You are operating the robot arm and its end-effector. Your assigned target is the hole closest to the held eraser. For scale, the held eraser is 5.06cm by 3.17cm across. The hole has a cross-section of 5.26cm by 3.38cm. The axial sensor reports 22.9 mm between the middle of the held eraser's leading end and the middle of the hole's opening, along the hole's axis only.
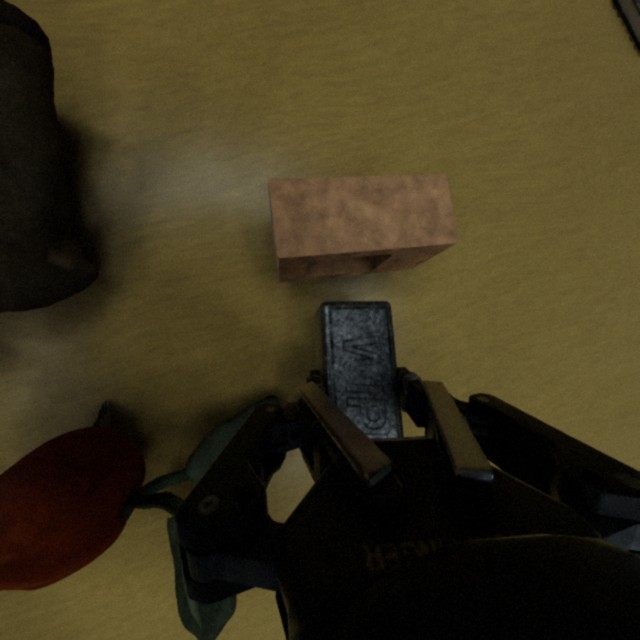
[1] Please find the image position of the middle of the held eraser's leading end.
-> [350, 305]
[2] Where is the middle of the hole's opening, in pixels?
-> [344, 266]
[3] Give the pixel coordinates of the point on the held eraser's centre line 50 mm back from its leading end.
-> [355, 374]
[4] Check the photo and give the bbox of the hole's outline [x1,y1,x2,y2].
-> [302, 253, 394, 277]
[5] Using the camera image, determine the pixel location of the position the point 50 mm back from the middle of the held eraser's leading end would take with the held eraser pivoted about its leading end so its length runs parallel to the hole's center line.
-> [361, 373]
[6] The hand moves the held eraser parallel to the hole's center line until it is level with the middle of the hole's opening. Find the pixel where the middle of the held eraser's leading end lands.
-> [345, 274]
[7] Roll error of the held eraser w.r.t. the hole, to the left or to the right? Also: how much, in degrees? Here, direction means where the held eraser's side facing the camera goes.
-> right, 2.2°
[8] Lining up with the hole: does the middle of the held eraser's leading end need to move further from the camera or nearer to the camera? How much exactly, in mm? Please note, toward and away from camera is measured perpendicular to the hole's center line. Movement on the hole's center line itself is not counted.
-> Hard to tell from this view: probably between 28 mm nearer and 18 mm nearer. I'd look again from closer, or from another side.
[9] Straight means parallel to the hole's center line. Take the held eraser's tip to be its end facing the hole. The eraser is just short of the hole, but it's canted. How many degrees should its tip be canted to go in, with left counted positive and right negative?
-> +4.5°
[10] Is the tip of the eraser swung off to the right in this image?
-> Yes.
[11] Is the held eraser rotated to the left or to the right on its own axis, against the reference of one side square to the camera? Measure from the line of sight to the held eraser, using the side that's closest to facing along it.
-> right
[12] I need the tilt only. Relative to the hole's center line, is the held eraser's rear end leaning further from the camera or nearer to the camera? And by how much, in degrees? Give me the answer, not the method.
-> nearer, 5.5°
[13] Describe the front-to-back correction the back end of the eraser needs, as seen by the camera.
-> Leaning away from the camera
